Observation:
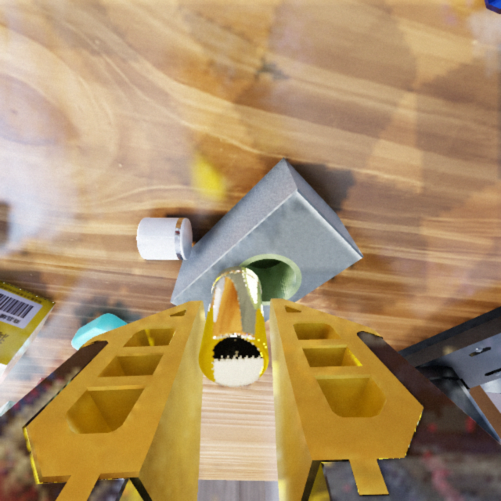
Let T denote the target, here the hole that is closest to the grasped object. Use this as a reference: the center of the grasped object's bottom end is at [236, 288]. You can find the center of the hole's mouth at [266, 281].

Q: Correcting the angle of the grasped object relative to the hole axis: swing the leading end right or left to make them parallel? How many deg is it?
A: right, 1.0°

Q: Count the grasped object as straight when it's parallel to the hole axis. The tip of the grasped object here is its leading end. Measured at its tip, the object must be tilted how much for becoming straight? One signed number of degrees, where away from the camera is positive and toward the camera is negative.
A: -12.9°

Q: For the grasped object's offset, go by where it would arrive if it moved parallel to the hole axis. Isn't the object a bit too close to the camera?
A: Yes

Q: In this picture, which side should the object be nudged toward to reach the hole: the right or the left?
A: It should be nudged toward the right.

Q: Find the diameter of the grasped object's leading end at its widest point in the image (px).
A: 49 px

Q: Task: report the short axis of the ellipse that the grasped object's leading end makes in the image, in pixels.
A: 42 px

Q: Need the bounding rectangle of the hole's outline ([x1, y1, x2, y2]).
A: [238, 258, 295, 301]

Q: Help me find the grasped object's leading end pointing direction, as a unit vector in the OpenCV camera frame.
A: [-0.03, -0.39, 0.92]

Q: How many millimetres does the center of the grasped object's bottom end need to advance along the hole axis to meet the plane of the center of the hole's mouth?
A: 4.3 mm

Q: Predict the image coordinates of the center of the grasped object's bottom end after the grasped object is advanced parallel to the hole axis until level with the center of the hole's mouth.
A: [237, 281]
